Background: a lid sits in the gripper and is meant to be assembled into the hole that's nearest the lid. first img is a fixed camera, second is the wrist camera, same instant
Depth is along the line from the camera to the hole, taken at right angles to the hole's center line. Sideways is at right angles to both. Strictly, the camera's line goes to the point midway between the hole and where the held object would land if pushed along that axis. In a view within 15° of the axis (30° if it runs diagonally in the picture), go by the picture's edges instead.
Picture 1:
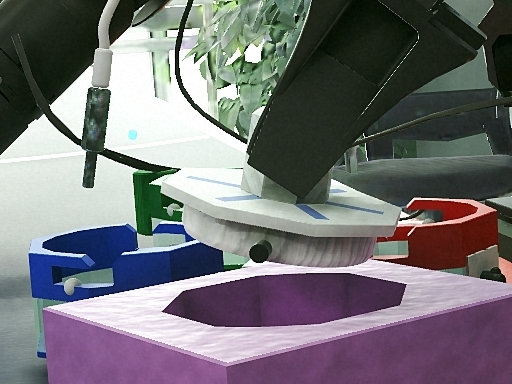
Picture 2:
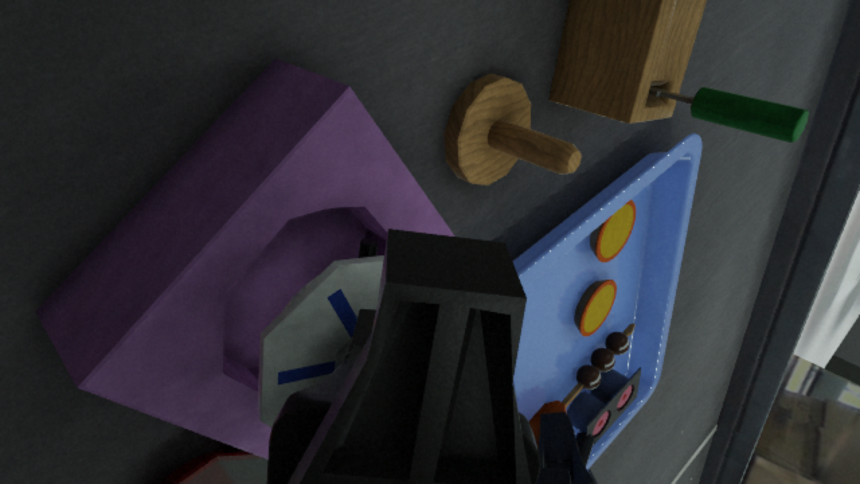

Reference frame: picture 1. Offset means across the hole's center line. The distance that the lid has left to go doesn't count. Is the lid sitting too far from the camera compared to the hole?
Yes
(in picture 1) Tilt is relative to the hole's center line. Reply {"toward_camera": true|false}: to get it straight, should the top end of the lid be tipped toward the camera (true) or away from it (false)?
{"toward_camera": false}
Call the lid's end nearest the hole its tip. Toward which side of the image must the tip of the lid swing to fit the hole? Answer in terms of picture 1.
Right
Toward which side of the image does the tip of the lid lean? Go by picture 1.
Left
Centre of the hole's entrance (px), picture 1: [286, 297]
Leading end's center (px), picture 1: [276, 241]
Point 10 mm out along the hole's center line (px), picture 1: [284, 268]
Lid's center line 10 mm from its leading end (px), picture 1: [281, 212]
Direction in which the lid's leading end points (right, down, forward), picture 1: [-0.16, 0.97, 0.18]
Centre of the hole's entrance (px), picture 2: [320, 306]
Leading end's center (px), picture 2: [353, 334]
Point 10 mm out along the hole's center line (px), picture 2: [335, 318]
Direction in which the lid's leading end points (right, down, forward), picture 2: [-0.50, -0.41, 0.76]
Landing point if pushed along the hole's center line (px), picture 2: [325, 311]
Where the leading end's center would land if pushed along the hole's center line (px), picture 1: [280, 296]
